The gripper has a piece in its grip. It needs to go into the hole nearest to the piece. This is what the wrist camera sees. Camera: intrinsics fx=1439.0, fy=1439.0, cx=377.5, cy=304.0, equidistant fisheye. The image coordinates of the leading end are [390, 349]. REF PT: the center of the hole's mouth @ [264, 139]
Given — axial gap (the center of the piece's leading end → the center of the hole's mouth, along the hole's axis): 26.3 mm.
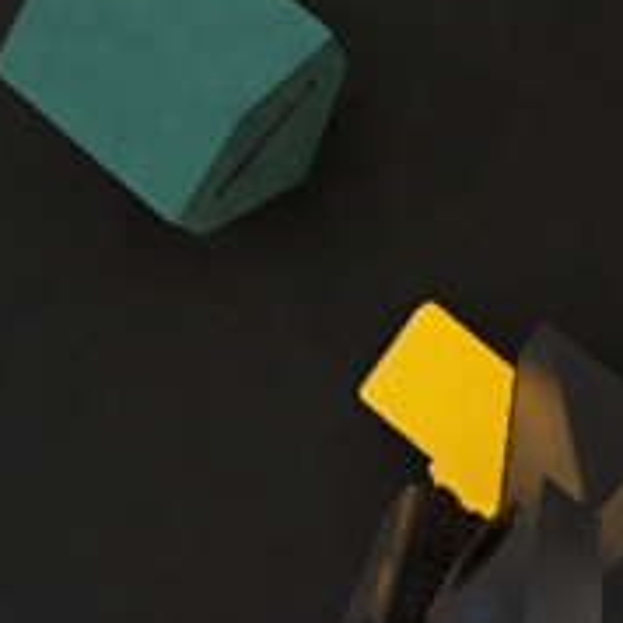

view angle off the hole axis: 77°

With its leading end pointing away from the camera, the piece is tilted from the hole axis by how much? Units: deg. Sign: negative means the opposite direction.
3

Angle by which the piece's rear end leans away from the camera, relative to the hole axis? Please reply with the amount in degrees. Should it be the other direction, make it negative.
-3

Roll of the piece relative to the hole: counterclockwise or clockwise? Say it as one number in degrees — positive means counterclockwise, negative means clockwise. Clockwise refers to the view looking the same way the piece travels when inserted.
32

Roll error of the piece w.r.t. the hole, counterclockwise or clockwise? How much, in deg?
32° counterclockwise
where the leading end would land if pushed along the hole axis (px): [218, 203]

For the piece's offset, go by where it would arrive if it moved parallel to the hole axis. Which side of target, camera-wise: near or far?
Far.
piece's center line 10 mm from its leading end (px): [457, 405]

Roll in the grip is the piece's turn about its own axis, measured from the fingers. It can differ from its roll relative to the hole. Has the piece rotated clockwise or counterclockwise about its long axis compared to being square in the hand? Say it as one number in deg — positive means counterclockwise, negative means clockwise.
20
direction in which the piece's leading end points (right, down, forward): [-0.76, -0.64, 0.14]
